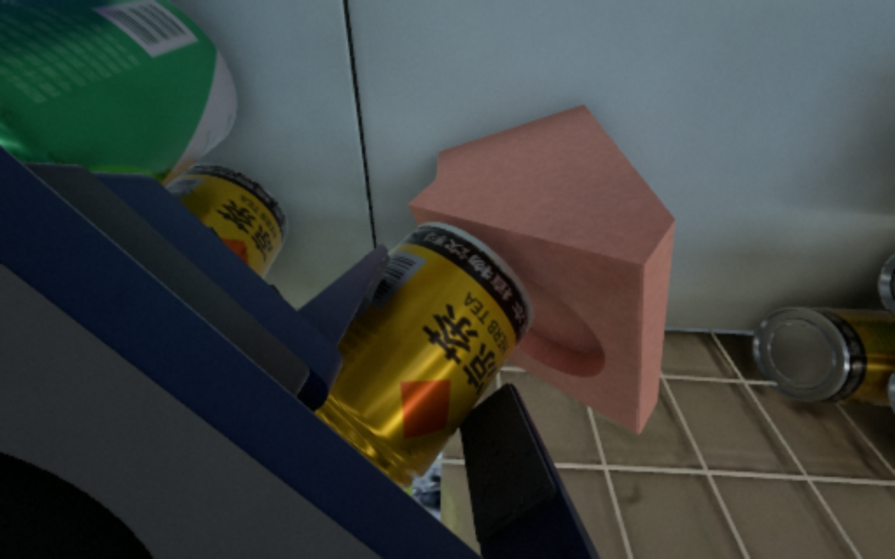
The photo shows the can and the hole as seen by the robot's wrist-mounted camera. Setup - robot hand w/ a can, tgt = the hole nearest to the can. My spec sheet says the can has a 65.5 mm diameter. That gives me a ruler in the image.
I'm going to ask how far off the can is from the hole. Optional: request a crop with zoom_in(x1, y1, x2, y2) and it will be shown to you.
zoom_in(250, 120, 660, 530)
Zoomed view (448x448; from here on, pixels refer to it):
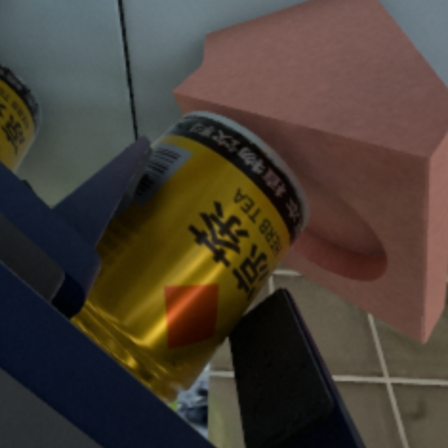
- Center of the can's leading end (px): (239, 175)
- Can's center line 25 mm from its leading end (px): (199, 221)
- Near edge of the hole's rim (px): (341, 198)
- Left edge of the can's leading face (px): (178, 127)
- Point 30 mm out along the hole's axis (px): (263, 280)
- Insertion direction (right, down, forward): [0.64, -0.68, 0.36]
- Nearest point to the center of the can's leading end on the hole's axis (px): (298, 235)
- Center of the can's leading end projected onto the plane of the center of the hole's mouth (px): (248, 165)

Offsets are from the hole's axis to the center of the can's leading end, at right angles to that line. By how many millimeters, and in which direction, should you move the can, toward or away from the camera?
8.1 mm away from the camera

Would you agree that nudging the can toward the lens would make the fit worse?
Yes

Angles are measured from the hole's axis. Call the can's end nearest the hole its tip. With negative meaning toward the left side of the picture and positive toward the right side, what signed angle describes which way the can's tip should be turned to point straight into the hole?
+2°

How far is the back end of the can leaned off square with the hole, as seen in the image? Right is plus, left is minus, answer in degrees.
2°
